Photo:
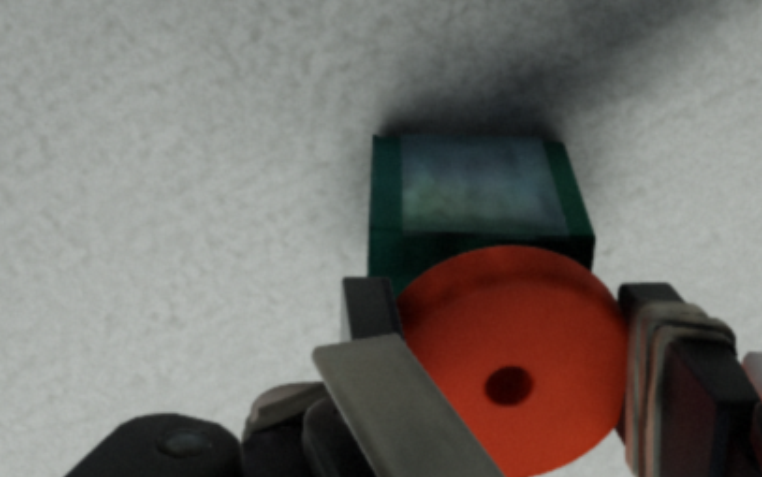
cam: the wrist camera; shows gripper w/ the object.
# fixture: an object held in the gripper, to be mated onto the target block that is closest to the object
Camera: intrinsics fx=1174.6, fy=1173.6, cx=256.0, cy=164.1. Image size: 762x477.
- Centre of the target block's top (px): [477, 305]
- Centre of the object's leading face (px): [496, 347]
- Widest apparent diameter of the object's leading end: 250 px
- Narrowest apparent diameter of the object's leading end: 199 px
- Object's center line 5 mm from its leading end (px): [503, 368]
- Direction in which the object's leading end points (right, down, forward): [-0.01, -0.46, 0.89]
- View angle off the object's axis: 38°
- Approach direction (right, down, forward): [0.11, -0.41, 0.91]
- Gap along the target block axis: 16 mm
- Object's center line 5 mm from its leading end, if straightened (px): [499, 366]
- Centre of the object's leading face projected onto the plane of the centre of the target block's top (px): [489, 291]
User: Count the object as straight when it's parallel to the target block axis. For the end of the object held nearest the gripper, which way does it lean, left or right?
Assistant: right
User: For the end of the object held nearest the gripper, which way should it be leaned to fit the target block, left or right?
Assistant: left
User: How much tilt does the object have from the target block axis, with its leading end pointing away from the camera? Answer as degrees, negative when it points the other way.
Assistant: -4
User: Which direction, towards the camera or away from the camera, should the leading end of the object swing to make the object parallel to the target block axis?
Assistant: Away
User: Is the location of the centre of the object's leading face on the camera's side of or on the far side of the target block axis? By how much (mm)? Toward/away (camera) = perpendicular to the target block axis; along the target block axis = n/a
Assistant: Camera's side, 2 mm
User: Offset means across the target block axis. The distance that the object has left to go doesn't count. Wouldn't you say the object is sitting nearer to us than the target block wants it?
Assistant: Yes
